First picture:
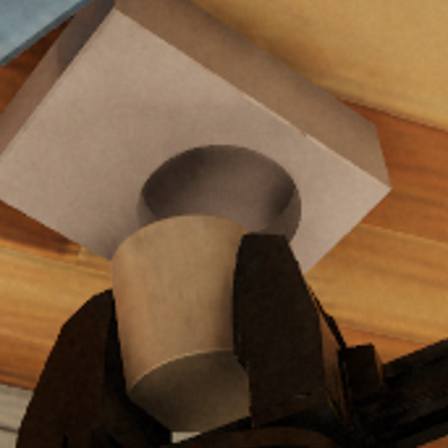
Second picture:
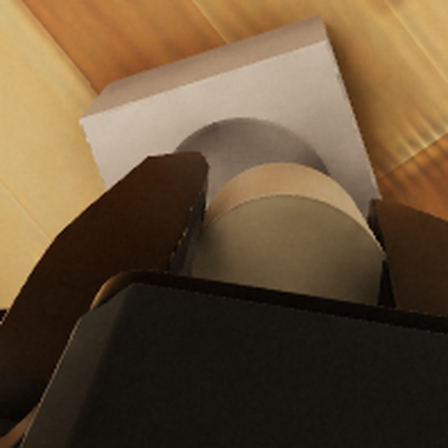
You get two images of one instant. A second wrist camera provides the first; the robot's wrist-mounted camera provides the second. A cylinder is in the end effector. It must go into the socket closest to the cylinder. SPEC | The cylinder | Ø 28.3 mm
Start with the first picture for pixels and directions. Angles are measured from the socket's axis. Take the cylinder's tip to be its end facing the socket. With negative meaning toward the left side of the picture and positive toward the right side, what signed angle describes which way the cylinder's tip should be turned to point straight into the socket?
+8°
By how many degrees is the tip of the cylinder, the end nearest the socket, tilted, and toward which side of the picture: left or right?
8° to the left
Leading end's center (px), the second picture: x=282, y=247
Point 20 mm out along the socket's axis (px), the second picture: x=239, y=259
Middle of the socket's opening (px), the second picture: x=245, y=201
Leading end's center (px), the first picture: x=184, y=261
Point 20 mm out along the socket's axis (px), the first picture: x=222, y=280
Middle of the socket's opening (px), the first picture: x=219, y=213
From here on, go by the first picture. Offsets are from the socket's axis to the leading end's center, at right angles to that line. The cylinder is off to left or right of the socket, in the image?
Left
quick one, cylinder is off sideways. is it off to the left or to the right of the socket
to the left
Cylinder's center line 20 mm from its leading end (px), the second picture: x=284, y=284
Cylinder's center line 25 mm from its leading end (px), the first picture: x=204, y=374
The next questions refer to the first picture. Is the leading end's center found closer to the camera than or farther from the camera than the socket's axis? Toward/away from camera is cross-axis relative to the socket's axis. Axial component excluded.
Farther
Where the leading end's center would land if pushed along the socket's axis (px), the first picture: x=184, y=221
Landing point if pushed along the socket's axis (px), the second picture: x=282, y=214
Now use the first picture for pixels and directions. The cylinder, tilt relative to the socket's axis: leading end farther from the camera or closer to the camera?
Closer
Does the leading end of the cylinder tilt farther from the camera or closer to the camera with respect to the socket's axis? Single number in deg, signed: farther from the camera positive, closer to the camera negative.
-13
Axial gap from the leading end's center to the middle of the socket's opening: 12 mm
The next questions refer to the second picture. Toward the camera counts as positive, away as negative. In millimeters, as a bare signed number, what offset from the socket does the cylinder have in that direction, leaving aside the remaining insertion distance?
-2
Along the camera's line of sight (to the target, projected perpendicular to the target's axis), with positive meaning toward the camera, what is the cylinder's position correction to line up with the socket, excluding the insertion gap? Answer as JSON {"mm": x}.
{"mm": 2}
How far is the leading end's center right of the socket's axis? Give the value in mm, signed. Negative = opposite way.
7
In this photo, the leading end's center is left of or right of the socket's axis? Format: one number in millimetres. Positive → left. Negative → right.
-7
